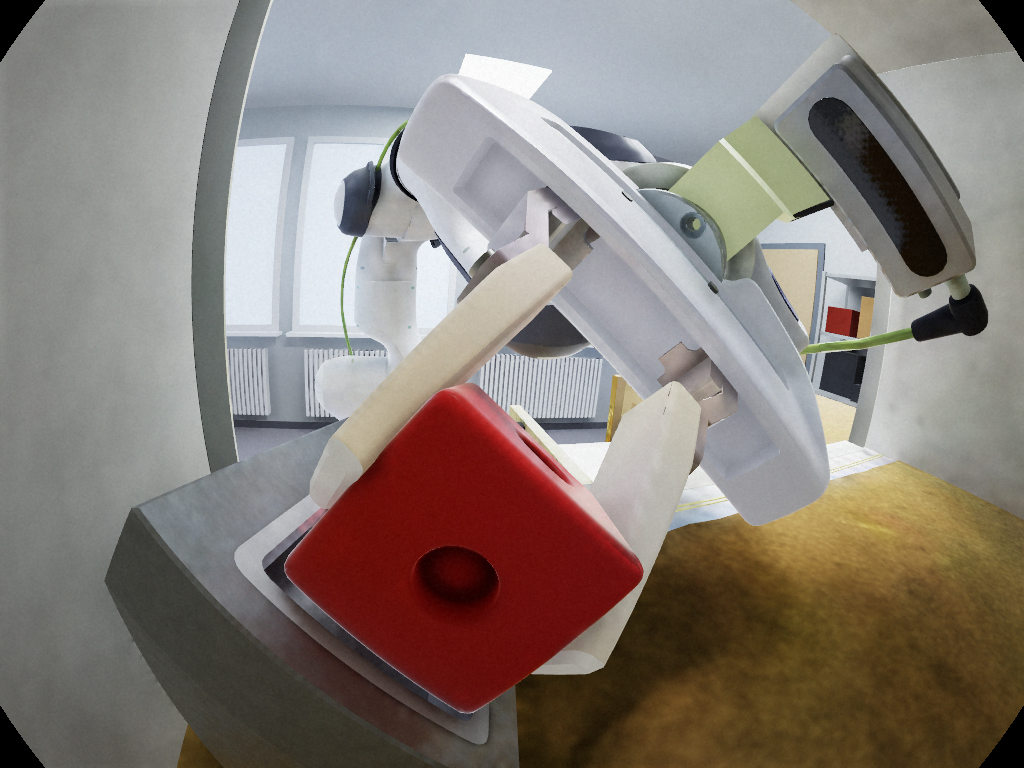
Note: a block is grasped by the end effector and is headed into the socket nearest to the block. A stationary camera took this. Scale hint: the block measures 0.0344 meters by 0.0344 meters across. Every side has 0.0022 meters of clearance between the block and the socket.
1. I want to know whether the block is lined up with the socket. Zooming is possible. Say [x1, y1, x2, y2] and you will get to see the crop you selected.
[80, 238, 610, 768]
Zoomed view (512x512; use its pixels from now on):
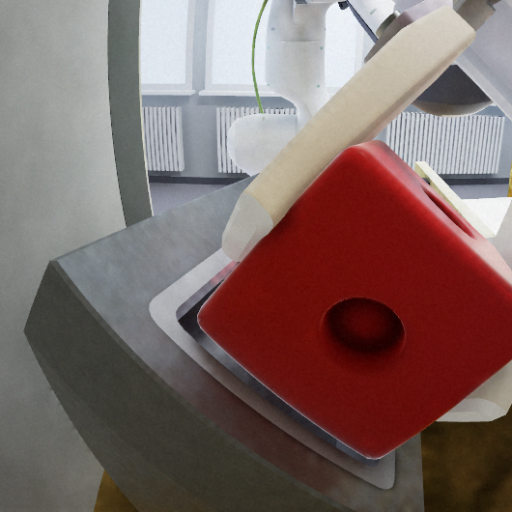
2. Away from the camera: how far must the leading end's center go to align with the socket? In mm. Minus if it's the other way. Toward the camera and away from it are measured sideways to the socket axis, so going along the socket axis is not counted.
2.8
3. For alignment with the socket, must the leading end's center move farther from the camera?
Yes
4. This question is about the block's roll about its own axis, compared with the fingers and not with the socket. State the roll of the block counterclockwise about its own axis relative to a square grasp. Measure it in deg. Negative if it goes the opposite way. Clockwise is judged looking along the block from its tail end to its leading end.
-1
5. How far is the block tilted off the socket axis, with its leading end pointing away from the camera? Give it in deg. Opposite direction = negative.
-1
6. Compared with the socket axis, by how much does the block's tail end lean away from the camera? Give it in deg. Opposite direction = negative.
1
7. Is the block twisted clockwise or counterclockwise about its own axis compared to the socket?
Clockwise
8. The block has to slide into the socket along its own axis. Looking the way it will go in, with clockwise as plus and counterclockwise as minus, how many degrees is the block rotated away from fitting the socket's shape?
+2°
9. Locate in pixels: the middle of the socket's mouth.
(304, 339)
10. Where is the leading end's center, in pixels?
(307, 347)
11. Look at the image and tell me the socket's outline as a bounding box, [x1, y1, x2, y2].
[169, 237, 388, 472]
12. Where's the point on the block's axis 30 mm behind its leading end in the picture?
(428, 232)
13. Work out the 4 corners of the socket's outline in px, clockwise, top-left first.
(169, 315), (260, 237), (388, 346), (378, 472)
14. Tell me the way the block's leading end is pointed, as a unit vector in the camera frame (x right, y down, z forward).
[-0.69, 0.72, 0.01]
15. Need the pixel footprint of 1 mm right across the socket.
5.5
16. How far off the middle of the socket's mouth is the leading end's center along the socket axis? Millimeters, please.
1.0 mm
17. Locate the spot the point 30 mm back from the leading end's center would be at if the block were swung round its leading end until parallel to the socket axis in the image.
(428, 232)
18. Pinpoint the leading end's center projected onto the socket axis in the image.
(308, 336)
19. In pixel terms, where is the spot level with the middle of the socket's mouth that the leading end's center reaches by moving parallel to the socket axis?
(304, 351)
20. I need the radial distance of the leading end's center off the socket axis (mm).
3.2 mm
